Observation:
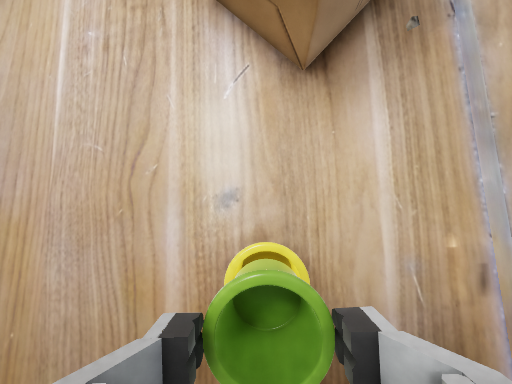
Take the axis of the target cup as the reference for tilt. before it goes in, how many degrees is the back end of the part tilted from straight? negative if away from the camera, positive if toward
-5°

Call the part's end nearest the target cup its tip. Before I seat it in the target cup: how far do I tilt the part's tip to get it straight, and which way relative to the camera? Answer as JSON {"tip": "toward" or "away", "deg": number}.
{"tip": "away", "deg": 5}

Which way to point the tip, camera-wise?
Away from the camera.

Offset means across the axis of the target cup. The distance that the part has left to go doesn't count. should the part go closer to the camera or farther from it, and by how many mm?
farther from the camera, 2.1 mm
